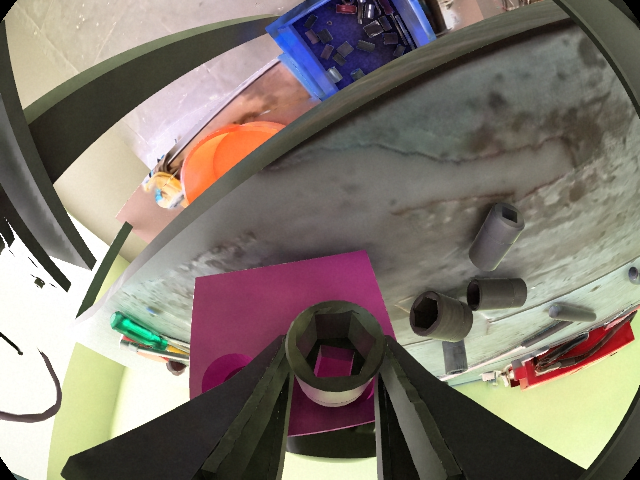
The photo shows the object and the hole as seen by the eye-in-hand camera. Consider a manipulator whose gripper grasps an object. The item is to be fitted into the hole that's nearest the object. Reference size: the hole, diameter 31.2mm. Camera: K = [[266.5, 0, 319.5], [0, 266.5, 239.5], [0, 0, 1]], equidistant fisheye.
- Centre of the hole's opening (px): [343, 371]
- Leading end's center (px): [333, 373]
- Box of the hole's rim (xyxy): [306, 337, 380, 407]
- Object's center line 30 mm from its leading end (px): [335, 351]
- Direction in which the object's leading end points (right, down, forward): [0.03, 0.67, 0.74]
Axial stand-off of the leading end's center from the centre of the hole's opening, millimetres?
Can't tell exactly from nearly end-on: about 0 to 11 mm. A look from the side would settle it.
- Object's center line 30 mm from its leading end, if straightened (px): [333, 353]
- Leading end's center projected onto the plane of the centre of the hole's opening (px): [333, 375]
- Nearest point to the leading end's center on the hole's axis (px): [343, 369]
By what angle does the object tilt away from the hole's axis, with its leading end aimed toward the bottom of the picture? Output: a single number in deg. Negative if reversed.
2
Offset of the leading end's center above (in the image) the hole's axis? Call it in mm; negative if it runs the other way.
-1.4
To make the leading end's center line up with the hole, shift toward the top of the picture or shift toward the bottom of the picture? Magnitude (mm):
Up, 1.4 mm
